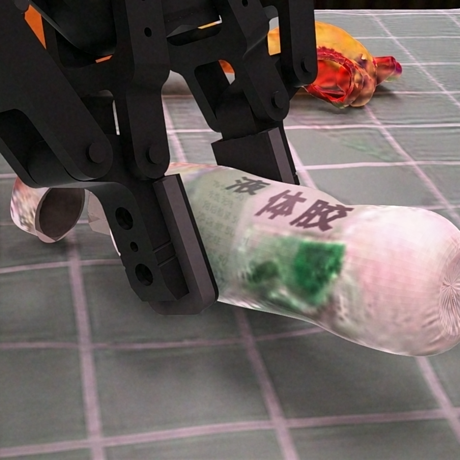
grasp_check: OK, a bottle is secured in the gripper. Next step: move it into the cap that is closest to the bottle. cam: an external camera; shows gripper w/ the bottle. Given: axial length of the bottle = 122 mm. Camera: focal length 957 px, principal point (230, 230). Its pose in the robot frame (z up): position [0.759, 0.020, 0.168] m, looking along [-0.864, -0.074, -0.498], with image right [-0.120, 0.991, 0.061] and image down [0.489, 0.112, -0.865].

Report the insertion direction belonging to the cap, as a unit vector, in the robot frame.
[-0.49, -0.87, -0.01]

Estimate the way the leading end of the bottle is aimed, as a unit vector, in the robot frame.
[-0.49, -0.85, -0.18]

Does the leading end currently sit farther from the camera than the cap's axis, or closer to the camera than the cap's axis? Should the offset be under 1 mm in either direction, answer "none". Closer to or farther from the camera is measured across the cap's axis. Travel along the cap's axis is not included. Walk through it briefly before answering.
Leading end at (104, 203), cap at (60, 209)
Gap along the axis ≈ 13.2 mm
Pushed straight in, it lands at (74, 191)
Its miss has a component of 5.0 px farther from the camera
Scale that way ≈ 2.0 px/mm
Offset = 5.0 / 2.0 = 2.5 mm
Final answer: Farther

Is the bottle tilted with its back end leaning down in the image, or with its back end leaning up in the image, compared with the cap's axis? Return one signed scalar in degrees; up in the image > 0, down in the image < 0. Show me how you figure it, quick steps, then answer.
Leading end at (104, 203)
50 mm back along its center line: (230, 233)
If it were straight, that would be at (232, 257)
The difference has a component of 20.8 px up in the image
At about 3.48 px/mm, that's 20.8 / 3.48 = 6.0 mm
Its back end leans asin(6.0 / 50) = 7° that way, so its leading end points down in the image
Final answer: 7

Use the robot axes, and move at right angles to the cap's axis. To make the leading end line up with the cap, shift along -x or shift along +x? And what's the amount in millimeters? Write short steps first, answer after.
Move down in the image ≈ 7.0 mm, along [0.53, -0.28, -0.80]
Move farther from the camera ≈ -2.5 mm, along [-0.69, 0.40, -0.60]
x: 7.0 × 0.53 + -2.5 × -0.69 = 5.4 mm
Final answer: +x, 5.4 mm

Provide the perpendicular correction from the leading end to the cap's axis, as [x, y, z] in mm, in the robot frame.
[5.4, -3.0, -4.1]

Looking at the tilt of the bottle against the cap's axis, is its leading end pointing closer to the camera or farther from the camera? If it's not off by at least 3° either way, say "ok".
Farther

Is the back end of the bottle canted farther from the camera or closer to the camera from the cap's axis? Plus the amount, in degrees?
Closer, 6°
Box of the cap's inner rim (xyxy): [38, 180, 81, 237]
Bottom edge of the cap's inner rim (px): (48, 236)
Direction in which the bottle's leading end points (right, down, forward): [-0.80, -0.19, 0.58]
